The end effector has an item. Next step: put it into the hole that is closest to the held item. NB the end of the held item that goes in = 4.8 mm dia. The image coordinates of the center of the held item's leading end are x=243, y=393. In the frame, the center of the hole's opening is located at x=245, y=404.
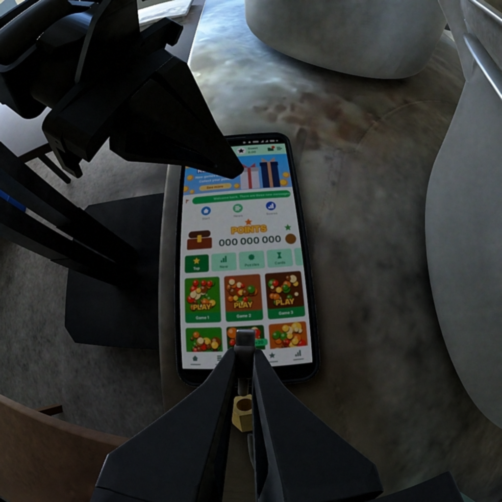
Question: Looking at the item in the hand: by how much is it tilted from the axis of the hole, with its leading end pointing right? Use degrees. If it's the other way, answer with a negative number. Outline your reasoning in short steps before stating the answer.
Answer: Leading end at x=243, y=393
30 mm back along its center line: x=245, y=343
If it were straight, that would be at x=236, y=343
The difference has a component of 8.8 px right
At about 2.41 px/mm, that's 8.8 / 2.41 = 3.7 mm
Its rear end leans asin(3.7 / 30) = 7° that way, so its leading end points left
Answer: -7
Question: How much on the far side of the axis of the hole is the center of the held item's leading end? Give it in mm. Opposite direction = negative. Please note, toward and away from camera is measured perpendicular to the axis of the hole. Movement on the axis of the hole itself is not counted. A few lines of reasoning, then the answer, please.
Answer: Leading end at x=243, y=393, hole at x=245, y=404
Gap along the axis ≈ 5.8 mm
Pushed straight in, it lands at x=244, y=400
Its miss has a component of 4.1 px to the far side
Scale that way ≈ 1.45 px/mm
Offset = 4.1 / 1.45 = 2.8 mm
Answer: 2.8
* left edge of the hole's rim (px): x=236, y=405
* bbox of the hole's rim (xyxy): [236, 398, 253, 411]
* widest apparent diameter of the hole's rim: 18 px
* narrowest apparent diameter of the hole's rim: 12 px
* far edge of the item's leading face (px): x=242, y=389
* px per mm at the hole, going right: 2.1
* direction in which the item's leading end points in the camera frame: [-0.05, 0.97, 0.24]
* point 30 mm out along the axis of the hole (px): x=238, y=358
